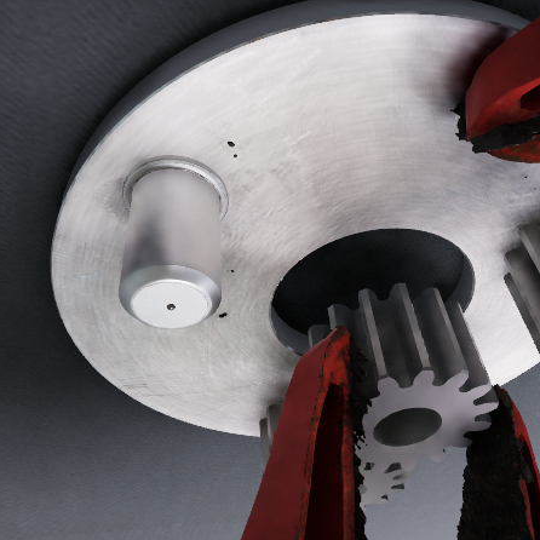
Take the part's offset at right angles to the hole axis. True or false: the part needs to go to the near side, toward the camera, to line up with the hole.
True

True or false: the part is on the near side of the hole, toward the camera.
False

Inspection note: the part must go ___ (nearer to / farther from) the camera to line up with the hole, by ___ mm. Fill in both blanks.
Nearer to, 10.1 mm

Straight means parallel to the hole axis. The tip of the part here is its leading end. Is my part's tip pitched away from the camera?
Yes.

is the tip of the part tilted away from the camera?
yes

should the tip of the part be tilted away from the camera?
no
